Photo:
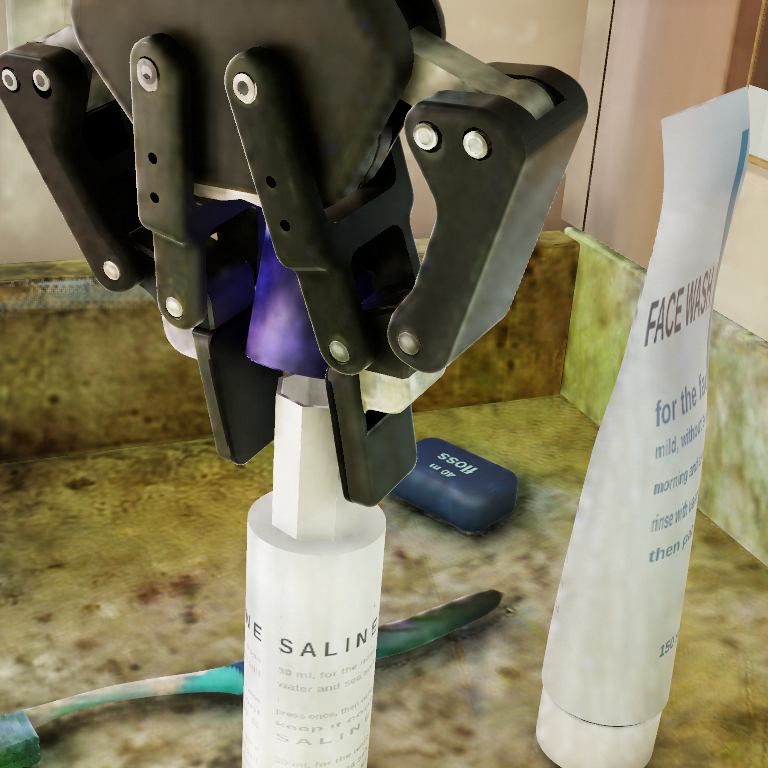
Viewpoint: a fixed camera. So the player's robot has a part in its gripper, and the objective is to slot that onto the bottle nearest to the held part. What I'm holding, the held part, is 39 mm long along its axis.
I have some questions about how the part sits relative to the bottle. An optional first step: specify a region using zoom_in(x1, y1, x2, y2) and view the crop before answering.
zoom_in(220, 270, 430, 480)
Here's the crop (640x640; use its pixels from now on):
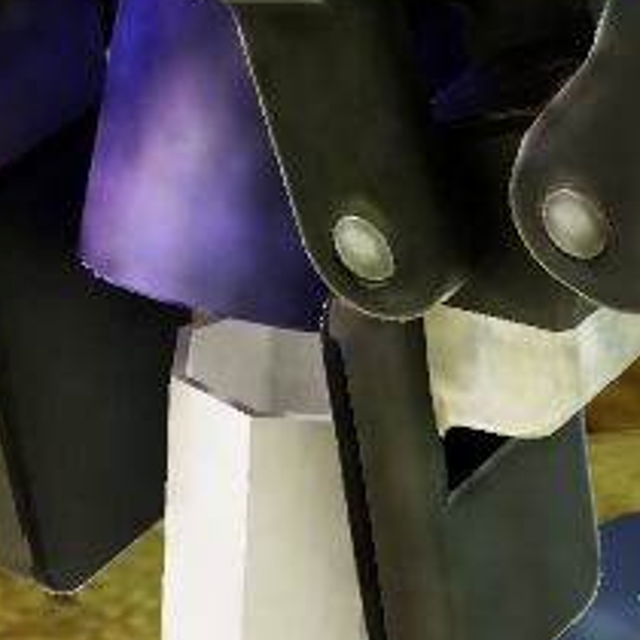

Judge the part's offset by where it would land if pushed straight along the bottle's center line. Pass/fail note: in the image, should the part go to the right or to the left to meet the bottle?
To the right

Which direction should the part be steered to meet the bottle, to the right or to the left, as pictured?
It should be steered to the right.
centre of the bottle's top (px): x=314, y=359
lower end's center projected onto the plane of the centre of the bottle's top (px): x=298, y=368

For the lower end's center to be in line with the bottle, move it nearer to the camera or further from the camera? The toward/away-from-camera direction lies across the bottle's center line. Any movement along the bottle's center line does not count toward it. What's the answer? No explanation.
further

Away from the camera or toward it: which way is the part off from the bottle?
toward

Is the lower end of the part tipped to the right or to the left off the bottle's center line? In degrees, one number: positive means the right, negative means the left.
-6
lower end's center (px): x=302, y=291

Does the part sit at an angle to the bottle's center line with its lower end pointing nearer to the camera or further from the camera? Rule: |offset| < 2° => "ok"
nearer

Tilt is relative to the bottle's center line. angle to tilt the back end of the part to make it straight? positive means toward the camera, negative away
+14°
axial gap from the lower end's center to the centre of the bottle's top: 6.6 mm
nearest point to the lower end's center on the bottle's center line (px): x=318, y=282
